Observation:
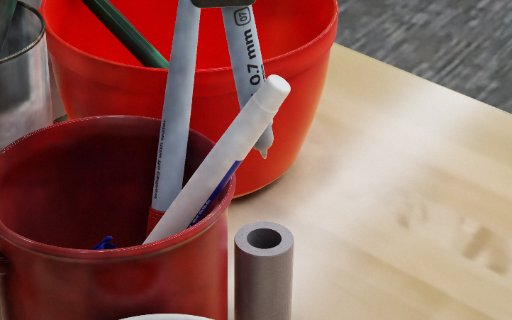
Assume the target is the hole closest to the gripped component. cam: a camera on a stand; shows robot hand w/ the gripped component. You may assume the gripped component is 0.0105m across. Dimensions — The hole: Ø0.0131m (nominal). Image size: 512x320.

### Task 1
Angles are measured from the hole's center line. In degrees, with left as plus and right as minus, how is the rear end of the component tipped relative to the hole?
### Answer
+10°

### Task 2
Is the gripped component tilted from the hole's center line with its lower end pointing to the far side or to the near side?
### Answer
Far side

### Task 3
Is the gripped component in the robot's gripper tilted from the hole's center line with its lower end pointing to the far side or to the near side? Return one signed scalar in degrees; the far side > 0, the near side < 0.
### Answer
4

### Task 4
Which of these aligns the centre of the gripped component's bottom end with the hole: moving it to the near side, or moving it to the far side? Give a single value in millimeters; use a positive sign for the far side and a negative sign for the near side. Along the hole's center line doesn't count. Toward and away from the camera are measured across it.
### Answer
0
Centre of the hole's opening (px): (264, 238)
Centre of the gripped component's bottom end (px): (264, 158)
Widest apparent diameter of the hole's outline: 35 px
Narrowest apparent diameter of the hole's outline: 21 px
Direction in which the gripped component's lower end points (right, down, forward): [0.15, 0.81, 0.57]
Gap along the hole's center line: 35 mm
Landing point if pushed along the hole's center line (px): (263, 238)
